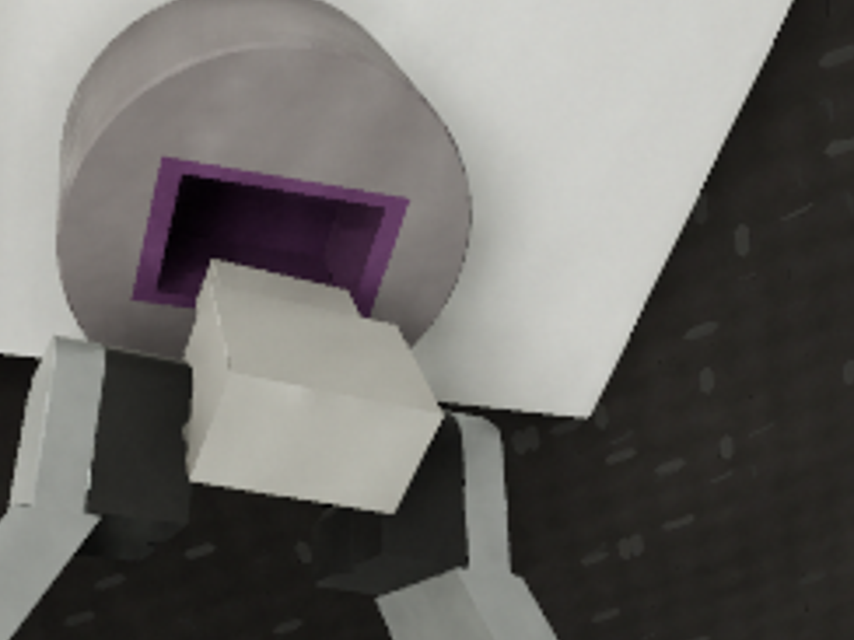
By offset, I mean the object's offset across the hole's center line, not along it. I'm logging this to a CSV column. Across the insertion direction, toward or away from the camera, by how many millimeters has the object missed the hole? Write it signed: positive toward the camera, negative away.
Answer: -5.2
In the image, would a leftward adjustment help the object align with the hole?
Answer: No
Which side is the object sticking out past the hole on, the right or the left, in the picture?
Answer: left
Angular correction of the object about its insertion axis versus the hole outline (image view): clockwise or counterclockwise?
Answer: counterclockwise
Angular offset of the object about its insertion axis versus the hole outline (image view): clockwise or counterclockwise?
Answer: clockwise
